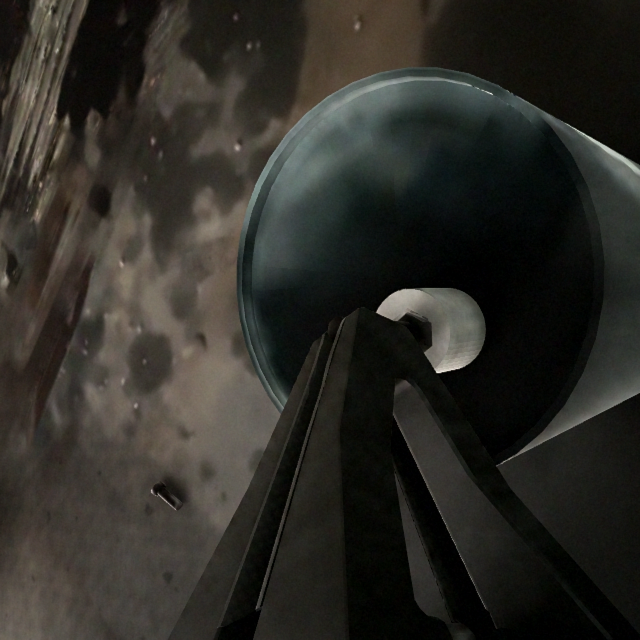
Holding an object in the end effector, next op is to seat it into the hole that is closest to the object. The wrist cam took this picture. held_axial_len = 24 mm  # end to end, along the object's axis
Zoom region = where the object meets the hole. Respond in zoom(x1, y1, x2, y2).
zoom(280, 250, 470, 440)
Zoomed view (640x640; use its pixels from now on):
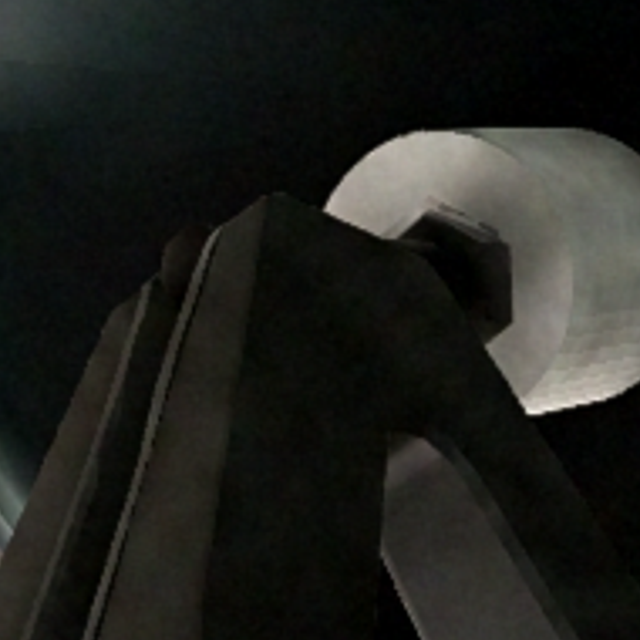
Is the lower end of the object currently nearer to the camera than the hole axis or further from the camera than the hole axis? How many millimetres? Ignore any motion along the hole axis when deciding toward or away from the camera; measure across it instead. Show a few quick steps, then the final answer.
Leading end at (465, 288), hole at (437, 279)
Gap along the axis ≈ 1.7 mm
Pushed straight in, it lands at (478, 287)
Its miss has a component of 39.4 px nearer to the camera
Scale that way ≈ 14.39 px/mm
Offset = 39.4 / 14.39 = 2.7 mm
Answer: Nearer, 2.7 mm
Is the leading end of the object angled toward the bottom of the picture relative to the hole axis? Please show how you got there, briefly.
Leading end at (465, 288)
20 mm back along its center line: (239, 279)
If it were straight, that would be at (291, 309)
The difference has a component of 35.5 px toward the top of the picture
At about 18.27 px/mm, that's 35.5 / 18.27 = 1.9 mm
Its tail end leans asin(1.9 / 20) = 5° that way, so its leading end points toward the bottom of the picture
Answer: Yes
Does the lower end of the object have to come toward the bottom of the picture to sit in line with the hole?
No
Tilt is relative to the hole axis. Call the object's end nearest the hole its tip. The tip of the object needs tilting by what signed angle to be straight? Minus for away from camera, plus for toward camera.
-10°
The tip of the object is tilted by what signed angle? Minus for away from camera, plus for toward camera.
+10°
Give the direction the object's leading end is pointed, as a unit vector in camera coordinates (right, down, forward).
[0.72, 0.04, 0.70]
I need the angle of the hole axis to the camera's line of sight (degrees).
29 deg
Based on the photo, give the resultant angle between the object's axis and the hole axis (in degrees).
11 deg
